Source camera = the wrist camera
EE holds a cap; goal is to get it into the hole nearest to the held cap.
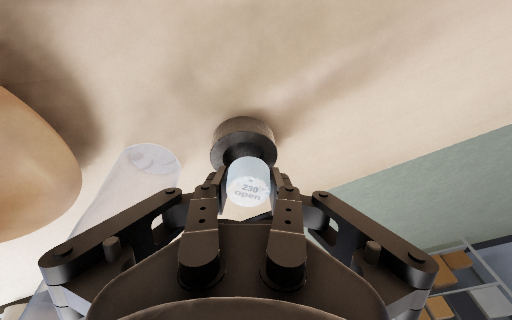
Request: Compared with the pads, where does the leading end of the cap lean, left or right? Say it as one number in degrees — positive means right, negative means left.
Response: 0

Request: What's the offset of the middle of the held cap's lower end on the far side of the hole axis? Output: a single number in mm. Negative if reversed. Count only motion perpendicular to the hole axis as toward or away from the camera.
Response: +5

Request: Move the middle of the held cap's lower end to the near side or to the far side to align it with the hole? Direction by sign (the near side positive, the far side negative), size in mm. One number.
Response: +5

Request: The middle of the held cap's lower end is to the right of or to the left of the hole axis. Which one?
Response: right

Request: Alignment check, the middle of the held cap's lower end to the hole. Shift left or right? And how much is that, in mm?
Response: left, 3 mm

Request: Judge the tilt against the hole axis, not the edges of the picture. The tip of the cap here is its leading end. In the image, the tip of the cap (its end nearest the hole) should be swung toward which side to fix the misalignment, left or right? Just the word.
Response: left

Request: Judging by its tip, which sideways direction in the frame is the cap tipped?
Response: Right

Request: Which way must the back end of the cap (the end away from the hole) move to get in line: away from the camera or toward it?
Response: Away from the camera

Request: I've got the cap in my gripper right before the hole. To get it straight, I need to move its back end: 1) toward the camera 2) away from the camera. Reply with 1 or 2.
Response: 2

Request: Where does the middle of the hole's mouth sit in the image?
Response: (244, 159)

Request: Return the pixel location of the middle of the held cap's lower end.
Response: (249, 172)

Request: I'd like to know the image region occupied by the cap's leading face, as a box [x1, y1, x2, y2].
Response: [228, 155, 269, 187]

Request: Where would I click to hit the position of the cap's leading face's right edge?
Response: (269, 172)

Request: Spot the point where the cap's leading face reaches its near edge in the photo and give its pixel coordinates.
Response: (248, 155)

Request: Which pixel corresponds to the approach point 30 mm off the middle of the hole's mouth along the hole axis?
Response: (246, 187)

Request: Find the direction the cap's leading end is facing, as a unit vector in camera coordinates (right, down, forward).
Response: [0.00, -0.59, 0.81]

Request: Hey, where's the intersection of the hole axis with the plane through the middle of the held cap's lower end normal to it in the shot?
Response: (245, 169)

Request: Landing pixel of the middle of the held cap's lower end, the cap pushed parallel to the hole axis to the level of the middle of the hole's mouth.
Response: (248, 162)
